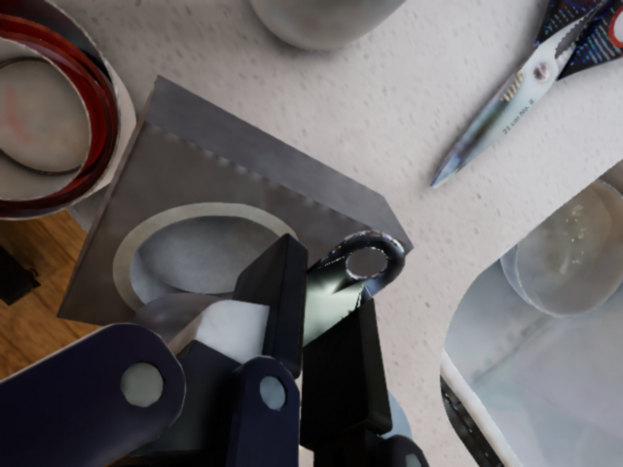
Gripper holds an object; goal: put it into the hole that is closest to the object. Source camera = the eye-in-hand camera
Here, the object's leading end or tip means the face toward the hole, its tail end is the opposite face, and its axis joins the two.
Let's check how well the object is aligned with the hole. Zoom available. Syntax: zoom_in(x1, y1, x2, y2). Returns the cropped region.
zoom_in(20, 117, 370, 467)
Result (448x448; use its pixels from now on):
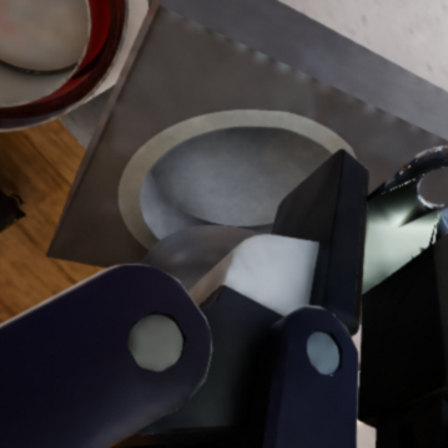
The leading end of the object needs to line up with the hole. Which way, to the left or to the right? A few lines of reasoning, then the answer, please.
Leading end at (233, 284), hole at (250, 204)
Gap along the axis ≈ 7.9 mm
Pushed straight in, it lands at (233, 262)
Its miss has a component of 16.9 px to the left
Scale that way ≈ 3.55 px/mm
Offset = 16.9 / 3.55 = 4.8 mm
Answer: right
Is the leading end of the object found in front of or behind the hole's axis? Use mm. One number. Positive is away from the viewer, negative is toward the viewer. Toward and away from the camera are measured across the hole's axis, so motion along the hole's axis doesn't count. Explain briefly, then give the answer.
Leading end at (233, 284), hole at (250, 204)
Gap along the axis ≈ 7.9 mm
Pushed straight in, it lands at (233, 262)
Its miss has a component of 57.6 px away from the viewer
Scale that way ≈ 2.24 px/mm
Offset = 57.6 / 2.24 = 25.7 mm
Answer: 25.7
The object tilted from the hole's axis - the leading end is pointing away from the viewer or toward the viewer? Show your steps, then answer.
Leading end at (233, 284)
10 mm back along its center line: (224, 313)
If it were straight, that would be at (232, 314)
The difference has a component of 0.9 px toward the viewer
At about 1.98 px/mm, that's 0.9 / 1.98 = 0.5 mm
Its tail end leans asin(0.5 / 10) = 3° that way, so its leading end points away from the viewer
Answer: away
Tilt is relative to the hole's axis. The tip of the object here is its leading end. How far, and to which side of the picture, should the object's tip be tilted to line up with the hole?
14° to the left
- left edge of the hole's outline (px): (140, 207)
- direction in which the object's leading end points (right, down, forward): [0.02, -0.59, 0.81]
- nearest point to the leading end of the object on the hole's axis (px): (250, 226)
